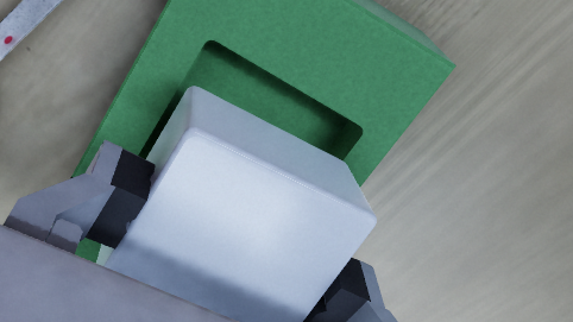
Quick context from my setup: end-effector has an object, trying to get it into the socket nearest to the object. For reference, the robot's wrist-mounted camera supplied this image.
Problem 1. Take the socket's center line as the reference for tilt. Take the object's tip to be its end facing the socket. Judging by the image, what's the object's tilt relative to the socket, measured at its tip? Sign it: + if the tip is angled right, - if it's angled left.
-8°
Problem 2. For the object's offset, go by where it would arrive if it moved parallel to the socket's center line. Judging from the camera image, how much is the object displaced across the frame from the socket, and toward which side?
2.7 mm toward the left
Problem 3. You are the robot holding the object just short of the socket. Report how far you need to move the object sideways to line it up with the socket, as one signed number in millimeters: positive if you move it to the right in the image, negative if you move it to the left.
+2.7 mm
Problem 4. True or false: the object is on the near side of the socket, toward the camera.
False
